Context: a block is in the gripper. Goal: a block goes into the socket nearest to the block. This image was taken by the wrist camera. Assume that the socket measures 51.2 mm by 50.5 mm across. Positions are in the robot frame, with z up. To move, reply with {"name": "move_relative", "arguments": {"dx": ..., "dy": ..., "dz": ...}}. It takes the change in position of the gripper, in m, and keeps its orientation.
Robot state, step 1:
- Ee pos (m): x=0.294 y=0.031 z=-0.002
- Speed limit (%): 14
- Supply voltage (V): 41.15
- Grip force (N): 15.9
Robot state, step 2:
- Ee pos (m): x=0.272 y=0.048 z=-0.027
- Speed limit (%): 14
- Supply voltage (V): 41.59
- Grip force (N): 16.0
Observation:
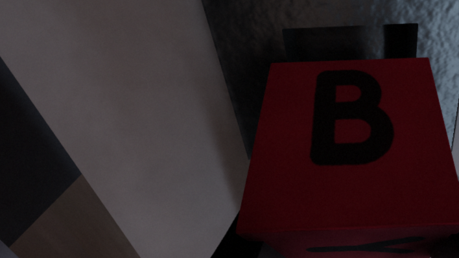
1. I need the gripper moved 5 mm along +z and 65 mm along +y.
{"name": "move_relative", "arguments": {"dx": 0.000, "dy": 0.065, "dz": 0.005}}

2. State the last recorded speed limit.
14%

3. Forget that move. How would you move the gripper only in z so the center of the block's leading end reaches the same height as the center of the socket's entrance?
{"name": "move_relative", "arguments": {"dx": 0.000, "dy": 0.000, "dz": -0.011}}
